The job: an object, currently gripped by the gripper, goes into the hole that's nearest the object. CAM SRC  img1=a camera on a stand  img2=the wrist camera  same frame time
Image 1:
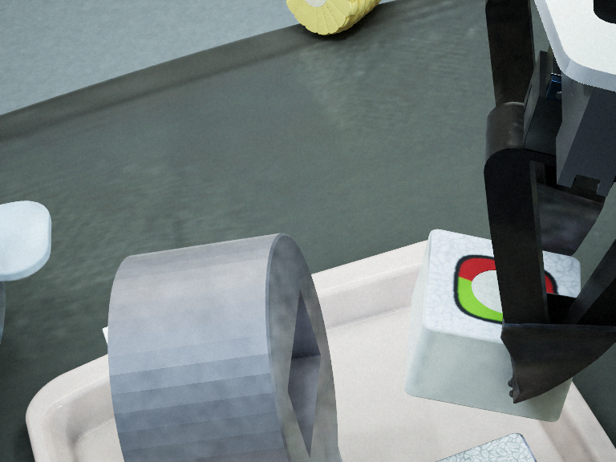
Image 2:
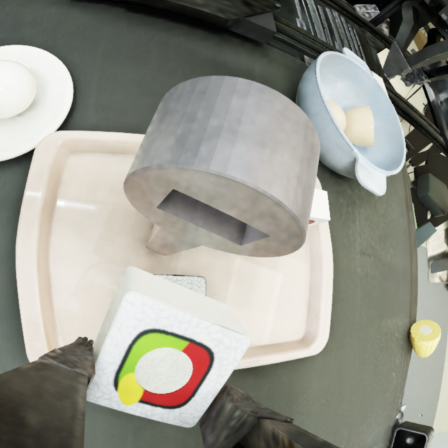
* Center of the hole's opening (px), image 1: (304, 372)
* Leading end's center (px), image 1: (416, 309)
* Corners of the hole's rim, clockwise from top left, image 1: (299, 288), (321, 355), (309, 459), (287, 390)
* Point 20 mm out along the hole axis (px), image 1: (384, 361)
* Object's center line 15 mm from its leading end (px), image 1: (478, 322)
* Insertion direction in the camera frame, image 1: [-0.97, 0.15, 0.20]
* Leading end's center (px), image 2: (188, 298)
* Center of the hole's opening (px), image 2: (211, 220)
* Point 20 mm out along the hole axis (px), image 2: (195, 271)
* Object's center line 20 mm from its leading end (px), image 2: (159, 355)
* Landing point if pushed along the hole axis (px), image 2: (221, 199)
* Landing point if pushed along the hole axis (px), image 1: (284, 328)

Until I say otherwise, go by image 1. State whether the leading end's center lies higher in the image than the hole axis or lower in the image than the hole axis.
Higher

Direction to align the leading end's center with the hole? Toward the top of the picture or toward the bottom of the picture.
Down

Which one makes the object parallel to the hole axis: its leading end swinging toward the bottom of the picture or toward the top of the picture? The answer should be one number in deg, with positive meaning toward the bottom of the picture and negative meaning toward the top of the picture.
19

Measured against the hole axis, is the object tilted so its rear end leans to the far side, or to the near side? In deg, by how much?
16 degrees to the far side

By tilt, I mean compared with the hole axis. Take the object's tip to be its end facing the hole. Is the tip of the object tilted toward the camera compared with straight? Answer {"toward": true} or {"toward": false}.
{"toward": true}

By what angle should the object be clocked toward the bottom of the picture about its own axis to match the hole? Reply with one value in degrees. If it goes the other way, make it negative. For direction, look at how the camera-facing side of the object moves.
0

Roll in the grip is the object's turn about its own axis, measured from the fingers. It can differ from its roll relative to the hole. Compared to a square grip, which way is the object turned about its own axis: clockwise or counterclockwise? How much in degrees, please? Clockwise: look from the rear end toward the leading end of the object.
1 degree counterclockwise

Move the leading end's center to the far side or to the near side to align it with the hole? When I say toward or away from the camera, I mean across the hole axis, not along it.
Far side

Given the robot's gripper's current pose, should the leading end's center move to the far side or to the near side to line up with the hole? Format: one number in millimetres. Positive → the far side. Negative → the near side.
16.2

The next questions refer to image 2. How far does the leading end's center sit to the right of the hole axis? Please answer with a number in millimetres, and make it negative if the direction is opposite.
0.8

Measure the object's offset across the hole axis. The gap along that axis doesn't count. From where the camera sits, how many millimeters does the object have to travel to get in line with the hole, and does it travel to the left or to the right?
0.8 mm, to the left
